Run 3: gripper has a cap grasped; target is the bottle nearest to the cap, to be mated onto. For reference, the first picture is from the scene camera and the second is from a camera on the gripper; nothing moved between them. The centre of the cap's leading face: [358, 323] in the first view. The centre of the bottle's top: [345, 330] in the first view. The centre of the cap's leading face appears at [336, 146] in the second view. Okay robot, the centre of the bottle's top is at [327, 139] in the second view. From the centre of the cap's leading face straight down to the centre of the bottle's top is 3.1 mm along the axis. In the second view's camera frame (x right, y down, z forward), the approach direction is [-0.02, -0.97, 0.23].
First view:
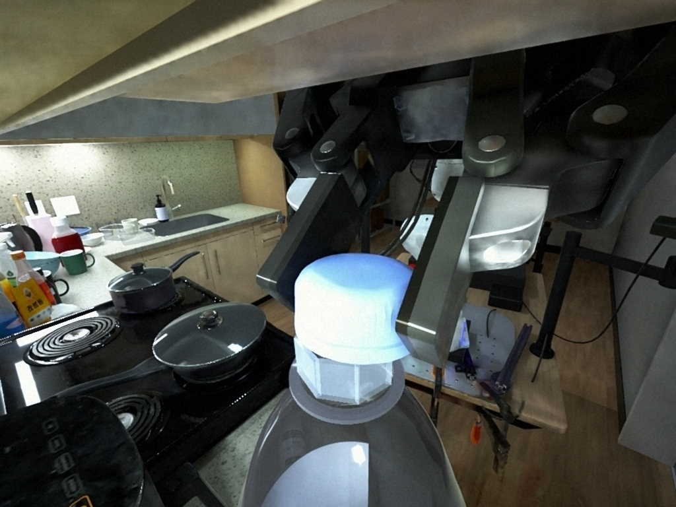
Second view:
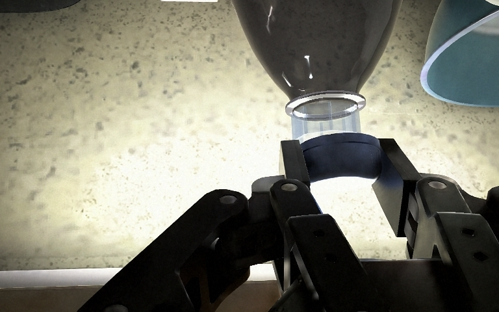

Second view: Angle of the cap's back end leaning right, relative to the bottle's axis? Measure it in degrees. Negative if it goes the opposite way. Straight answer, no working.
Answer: 1
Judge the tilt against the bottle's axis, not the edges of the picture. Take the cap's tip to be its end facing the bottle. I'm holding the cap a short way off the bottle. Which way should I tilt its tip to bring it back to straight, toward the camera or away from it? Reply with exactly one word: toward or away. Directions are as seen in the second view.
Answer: toward
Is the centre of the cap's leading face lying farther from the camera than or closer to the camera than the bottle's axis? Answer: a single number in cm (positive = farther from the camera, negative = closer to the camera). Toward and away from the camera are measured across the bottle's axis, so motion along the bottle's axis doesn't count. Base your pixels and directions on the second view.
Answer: 0.0
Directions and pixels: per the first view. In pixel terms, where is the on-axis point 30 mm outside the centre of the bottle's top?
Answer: [342, 220]
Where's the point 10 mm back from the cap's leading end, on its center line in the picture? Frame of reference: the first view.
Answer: [360, 287]
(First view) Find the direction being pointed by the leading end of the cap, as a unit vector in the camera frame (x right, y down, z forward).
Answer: [-0.02, 0.95, 0.32]
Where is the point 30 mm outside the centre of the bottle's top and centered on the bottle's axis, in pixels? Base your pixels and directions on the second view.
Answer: [332, 216]
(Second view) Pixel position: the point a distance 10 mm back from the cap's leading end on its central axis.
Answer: [339, 171]
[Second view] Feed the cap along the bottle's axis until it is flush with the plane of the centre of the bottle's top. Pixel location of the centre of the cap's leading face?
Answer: [336, 139]
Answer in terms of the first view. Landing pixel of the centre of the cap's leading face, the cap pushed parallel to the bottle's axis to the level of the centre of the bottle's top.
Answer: [358, 333]
